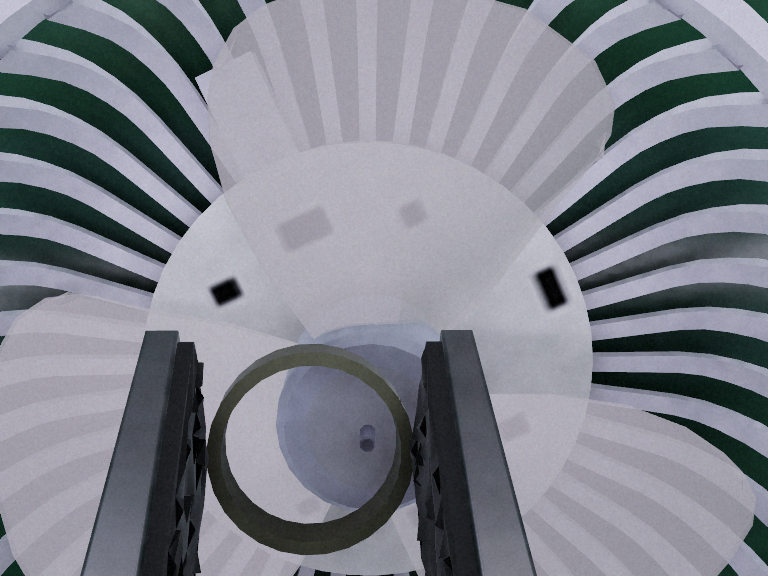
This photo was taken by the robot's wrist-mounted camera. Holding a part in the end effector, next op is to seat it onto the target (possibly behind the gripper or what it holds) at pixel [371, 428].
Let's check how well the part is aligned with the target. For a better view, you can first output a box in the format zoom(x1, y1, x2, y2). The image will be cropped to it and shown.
zoom(140, 116, 600, 576)
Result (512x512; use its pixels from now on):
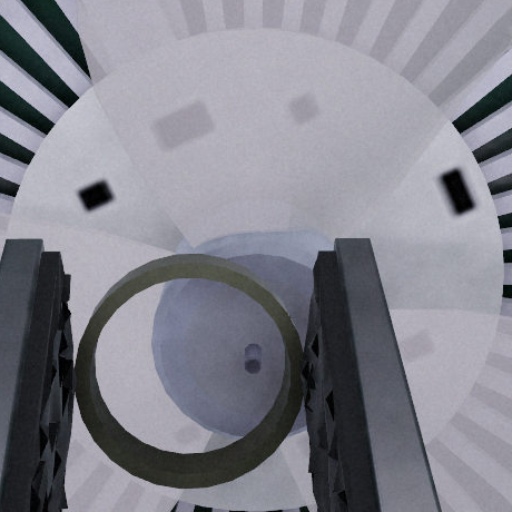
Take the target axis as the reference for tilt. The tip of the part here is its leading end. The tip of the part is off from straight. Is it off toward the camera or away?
away
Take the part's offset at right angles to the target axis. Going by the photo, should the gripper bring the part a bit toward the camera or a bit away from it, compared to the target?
A bit away from the camera, 1.3 mm.
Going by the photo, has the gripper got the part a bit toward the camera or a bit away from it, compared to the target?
A bit toward the camera, 1.3 mm.
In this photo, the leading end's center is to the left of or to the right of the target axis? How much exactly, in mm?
left, 8.9 mm
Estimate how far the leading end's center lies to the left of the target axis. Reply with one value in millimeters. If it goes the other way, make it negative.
+8.9
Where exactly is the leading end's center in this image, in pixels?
(190, 361)
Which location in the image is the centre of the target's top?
(257, 347)
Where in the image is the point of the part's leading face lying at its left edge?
(80, 353)
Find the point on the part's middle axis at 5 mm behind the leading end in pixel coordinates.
(190, 371)
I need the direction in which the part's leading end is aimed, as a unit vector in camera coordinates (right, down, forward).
[-0.08, -0.09, 0.99]
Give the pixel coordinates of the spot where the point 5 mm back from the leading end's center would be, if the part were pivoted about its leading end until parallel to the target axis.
(188, 375)
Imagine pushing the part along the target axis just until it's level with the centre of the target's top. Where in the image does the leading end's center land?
(195, 333)
